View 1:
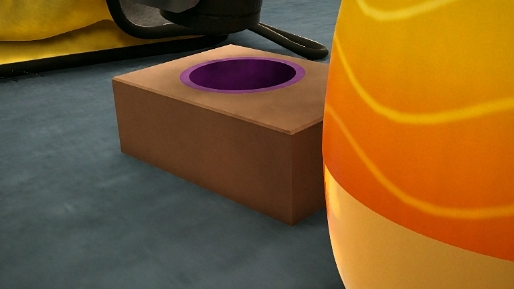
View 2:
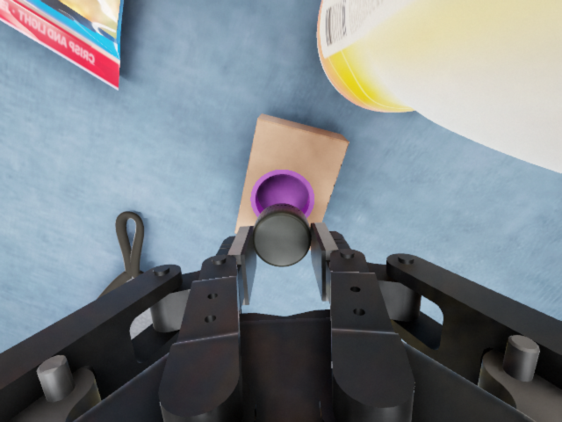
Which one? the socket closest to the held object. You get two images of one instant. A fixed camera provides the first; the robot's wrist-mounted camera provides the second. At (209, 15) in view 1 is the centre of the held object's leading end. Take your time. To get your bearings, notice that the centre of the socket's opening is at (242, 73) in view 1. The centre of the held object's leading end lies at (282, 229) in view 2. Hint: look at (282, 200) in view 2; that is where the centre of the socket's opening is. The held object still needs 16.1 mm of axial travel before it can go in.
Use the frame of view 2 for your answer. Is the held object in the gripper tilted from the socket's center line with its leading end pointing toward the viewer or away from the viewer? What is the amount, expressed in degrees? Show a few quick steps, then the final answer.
If it were straight, the held object would be seen about 28° from end-on
It's seen about 19° from end-on
Its tail end leans 28 - 19 = 9° toward the viewer, so its leading end points away from the viewer
=> 9° away
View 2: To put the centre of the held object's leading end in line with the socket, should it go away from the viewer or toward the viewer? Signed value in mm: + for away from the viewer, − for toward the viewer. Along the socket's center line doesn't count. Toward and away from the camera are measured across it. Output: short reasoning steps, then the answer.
View 2: leading end at (282, 229), socket at (282, 200)
View 1: leading end at (209, 15), socket at (242, 73)
Let g be the gap along the axis, d the offset away from view 2's camera, and s the offset to the right in view 2
s ≈ 0.5 mm
In view 2 it looks 15.5 mm out along the axis: 0.38 g + 0.92 d = 15.5
In view 1 it looks 16.9 mm out along the axis: 0.96 g + 0.16 d - 0.24 s = 16.9
Solving: g = 16.0 mm, d = 10.2 mm
=> -10.2
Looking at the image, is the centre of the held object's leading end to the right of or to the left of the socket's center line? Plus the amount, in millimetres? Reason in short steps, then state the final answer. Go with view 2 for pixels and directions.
Leading end at (282, 229), socket at (282, 200)
Gap along the axis ≈ 16.1 mm
Pushed straight in, it lands at (282, 216)
Its miss has a component of 0.9 px to the right
Scale that way ≈ 1.73 px/mm
Offset = 0.9 / 1.73 = 0.5 mm
=> 0.5 mm right
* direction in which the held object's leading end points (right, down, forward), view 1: [-0.11, 0.87, 0.47]
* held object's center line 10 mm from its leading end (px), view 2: (281, 235)
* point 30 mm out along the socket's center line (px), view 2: (281, 224)
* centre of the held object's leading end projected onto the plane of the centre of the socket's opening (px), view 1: (213, 69)
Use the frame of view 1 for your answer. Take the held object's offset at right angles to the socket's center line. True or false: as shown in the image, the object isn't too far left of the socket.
False
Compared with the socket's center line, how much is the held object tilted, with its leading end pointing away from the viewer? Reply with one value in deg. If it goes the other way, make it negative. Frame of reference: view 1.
+6
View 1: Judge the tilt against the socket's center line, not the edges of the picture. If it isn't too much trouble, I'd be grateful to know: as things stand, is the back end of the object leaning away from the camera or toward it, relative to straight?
Toward
